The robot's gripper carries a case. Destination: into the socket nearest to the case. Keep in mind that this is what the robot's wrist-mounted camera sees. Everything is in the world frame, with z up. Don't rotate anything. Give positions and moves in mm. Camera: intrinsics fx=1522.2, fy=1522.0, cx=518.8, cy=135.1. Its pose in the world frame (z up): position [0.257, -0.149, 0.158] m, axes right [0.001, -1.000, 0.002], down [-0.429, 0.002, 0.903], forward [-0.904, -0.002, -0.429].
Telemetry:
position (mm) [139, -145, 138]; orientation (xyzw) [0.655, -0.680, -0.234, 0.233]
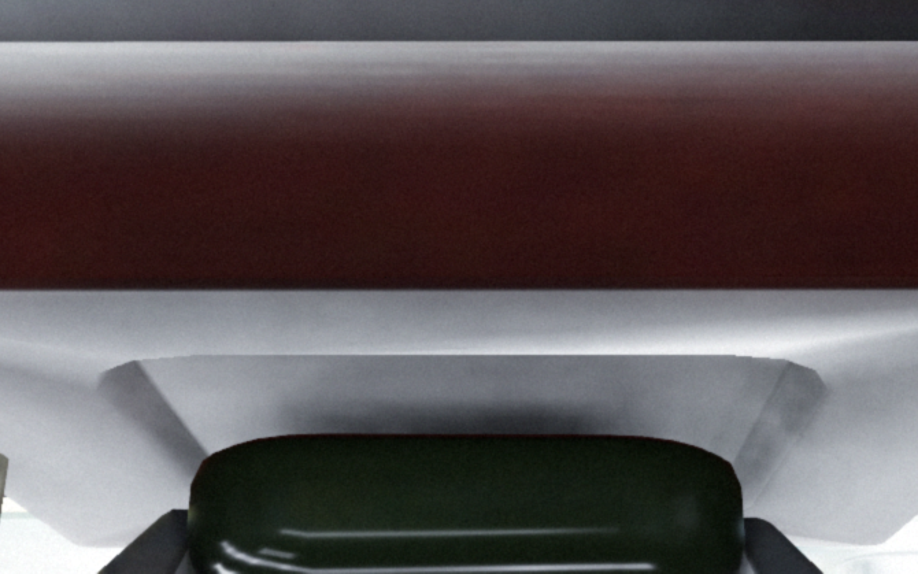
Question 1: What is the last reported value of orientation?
[0.655, -0.680, -0.234, 0.233]
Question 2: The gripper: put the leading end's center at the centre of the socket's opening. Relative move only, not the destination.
[6, 0, -2]
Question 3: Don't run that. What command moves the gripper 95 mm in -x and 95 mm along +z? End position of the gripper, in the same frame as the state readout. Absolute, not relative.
[44, -145, 233]
